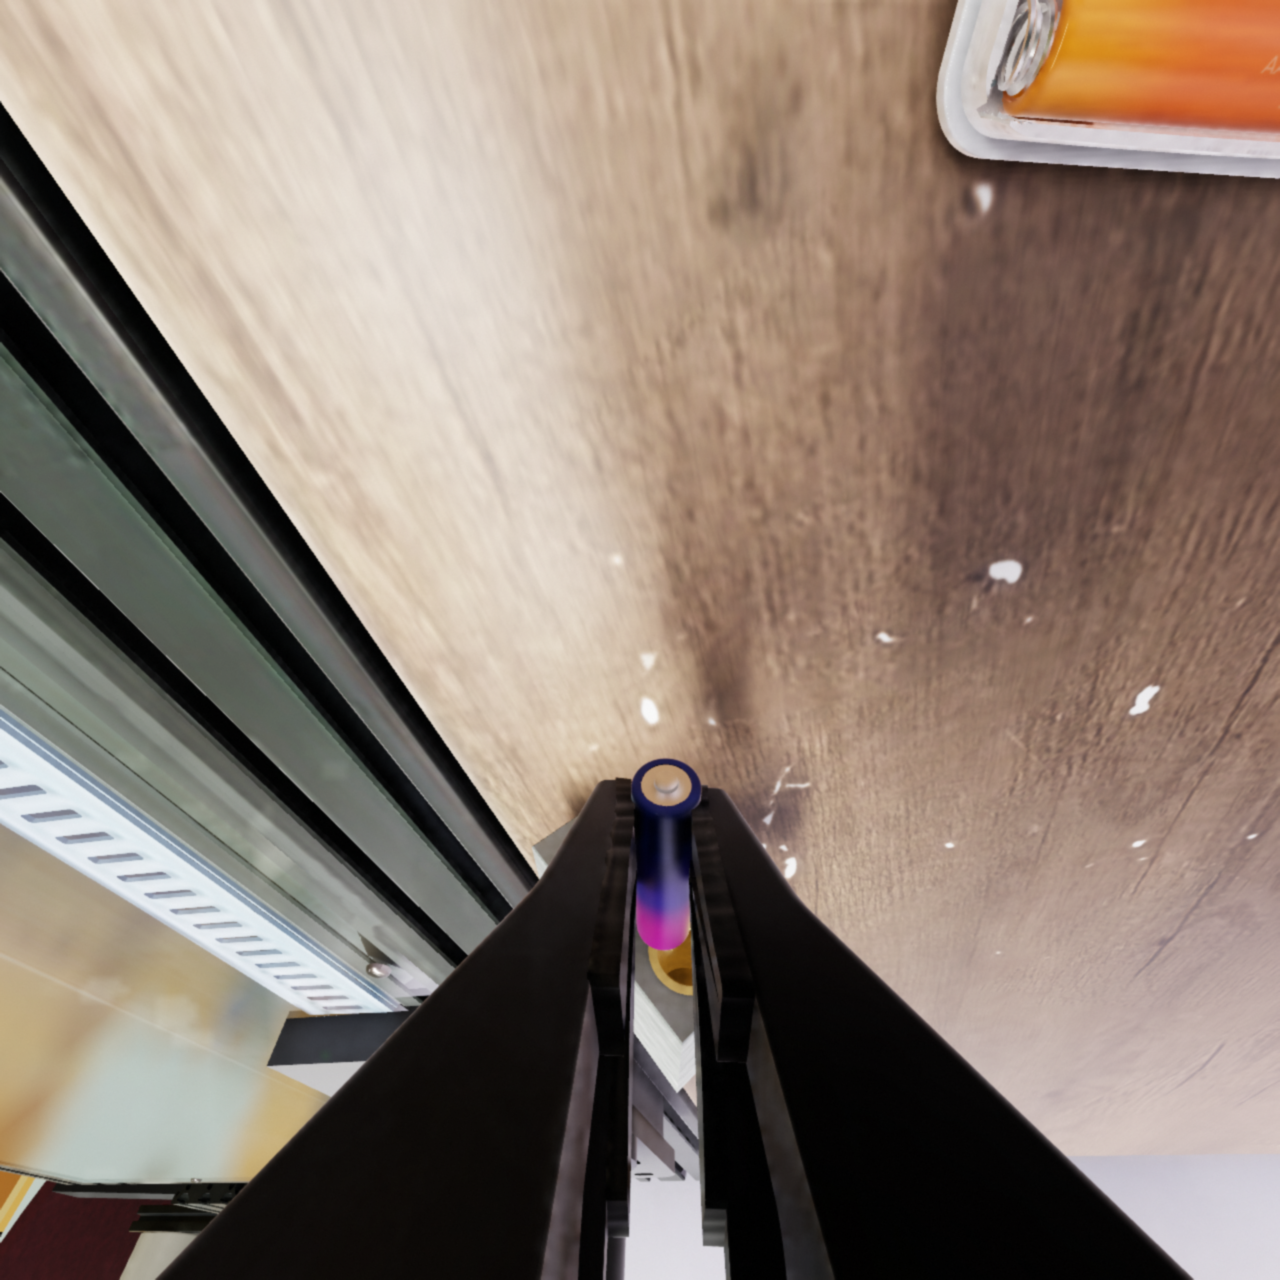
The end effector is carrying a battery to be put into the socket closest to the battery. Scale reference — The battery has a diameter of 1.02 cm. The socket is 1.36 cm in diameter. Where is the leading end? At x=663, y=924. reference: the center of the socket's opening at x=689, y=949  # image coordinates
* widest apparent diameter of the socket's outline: 71 px
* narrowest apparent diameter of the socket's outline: 66 px
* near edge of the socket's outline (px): x=688, y=985
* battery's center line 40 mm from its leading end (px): x=665, y=798
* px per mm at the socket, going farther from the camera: 5.1
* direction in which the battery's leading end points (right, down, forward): [0.02, 0.77, 0.64]
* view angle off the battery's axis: 24.8°
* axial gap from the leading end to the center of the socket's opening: 0.0115 m
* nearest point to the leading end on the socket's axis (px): x=692, y=923
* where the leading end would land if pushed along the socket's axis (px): x=662, y=950
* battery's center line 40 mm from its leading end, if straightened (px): x=667, y=801
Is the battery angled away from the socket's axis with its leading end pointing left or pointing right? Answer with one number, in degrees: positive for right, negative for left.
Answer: 0.3
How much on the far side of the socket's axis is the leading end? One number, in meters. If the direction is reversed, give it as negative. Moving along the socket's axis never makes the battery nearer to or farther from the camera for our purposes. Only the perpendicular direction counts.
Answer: -0.0007
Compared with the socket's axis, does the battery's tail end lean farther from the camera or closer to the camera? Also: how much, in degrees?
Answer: farther, 0.6°
